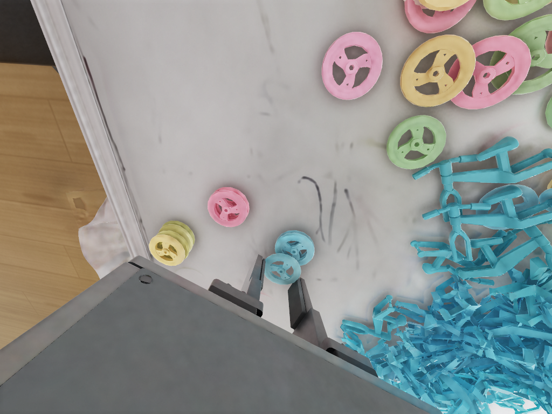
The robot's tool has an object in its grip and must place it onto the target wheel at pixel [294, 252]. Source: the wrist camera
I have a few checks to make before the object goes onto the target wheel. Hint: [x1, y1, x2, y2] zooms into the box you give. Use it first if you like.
[230, 210, 340, 320]
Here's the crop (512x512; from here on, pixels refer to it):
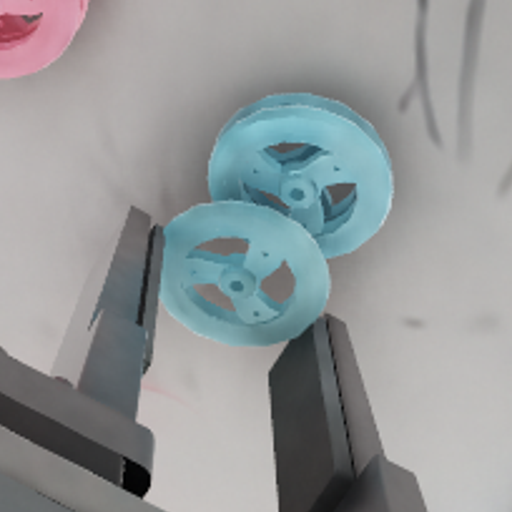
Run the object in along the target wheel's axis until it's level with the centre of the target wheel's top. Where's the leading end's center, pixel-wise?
(242, 260)
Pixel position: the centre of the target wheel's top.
(297, 194)
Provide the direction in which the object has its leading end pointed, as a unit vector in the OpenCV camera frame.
[0.17, -0.47, 0.87]
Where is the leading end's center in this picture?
(241, 265)
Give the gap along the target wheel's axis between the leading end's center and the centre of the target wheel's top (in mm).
1 mm
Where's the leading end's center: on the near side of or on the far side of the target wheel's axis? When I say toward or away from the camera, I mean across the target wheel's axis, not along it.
far side
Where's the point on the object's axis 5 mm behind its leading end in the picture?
(236, 286)
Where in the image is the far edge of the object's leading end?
(229, 328)
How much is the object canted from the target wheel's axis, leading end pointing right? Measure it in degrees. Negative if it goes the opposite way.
-1
